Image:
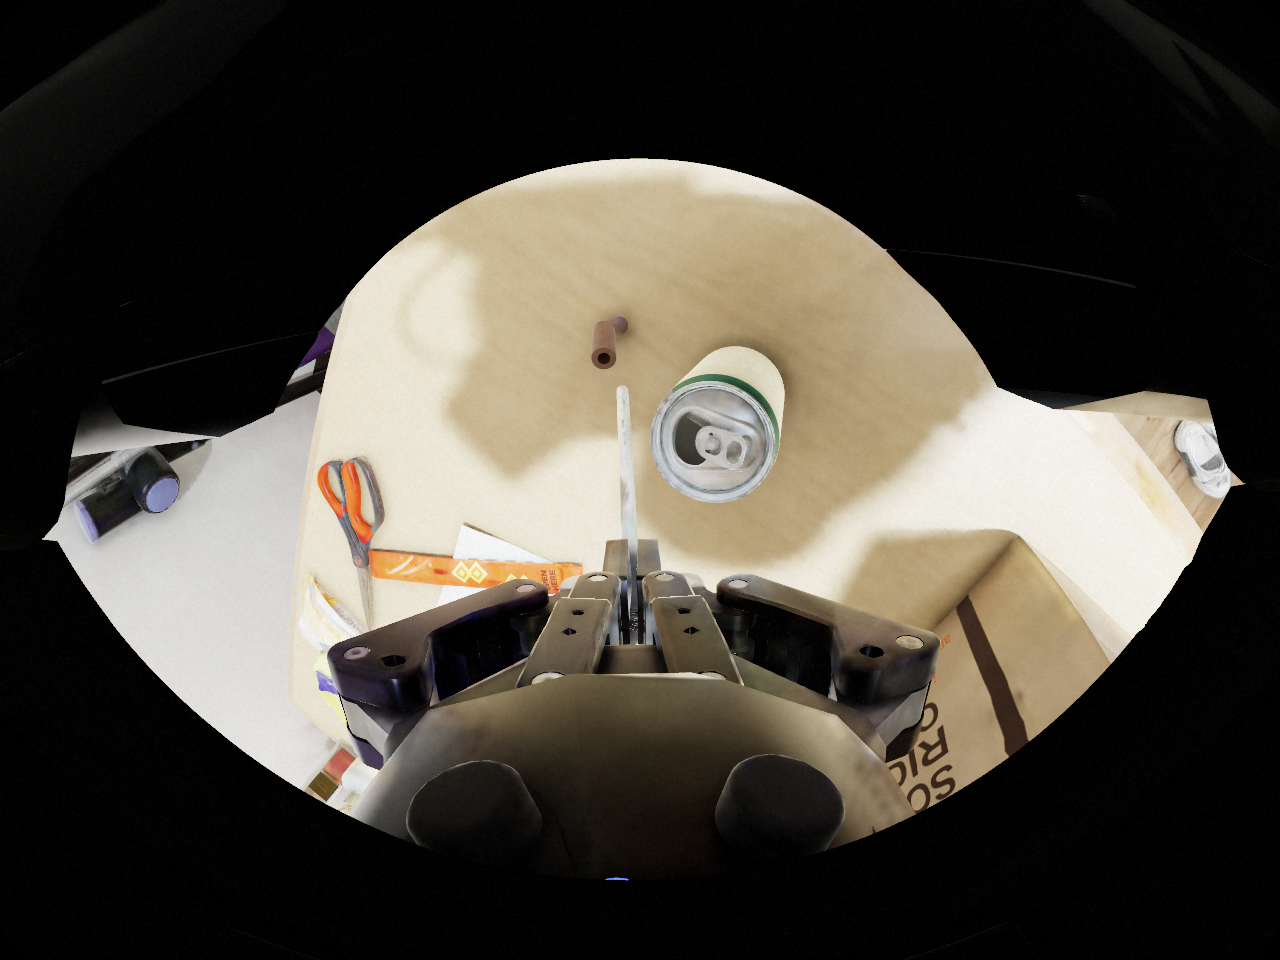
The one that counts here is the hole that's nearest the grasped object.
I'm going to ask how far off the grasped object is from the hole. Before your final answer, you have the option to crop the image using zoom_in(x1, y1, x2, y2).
zoom_in(570, 330, 670, 430)
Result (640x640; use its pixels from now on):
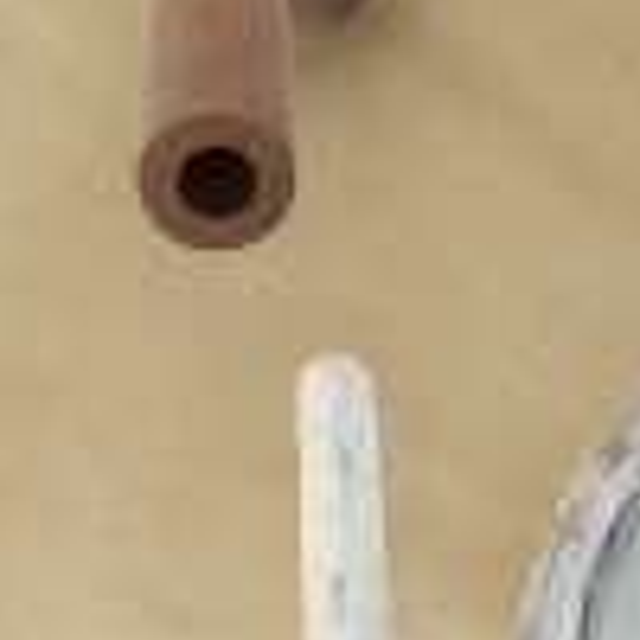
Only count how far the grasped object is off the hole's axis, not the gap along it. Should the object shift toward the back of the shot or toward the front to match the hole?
Toward the front
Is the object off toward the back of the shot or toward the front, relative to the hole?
Toward the back
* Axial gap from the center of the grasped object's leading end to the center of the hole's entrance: 13.6 mm
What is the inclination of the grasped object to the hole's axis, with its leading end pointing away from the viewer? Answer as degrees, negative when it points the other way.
-0.3
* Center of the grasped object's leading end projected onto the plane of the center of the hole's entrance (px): (330,305)
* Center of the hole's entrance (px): (217,182)
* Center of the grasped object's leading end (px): (335,387)
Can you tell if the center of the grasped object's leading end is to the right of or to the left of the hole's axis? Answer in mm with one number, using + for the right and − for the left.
+8.9
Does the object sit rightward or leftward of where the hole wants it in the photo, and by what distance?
Rightward, 8.9 mm
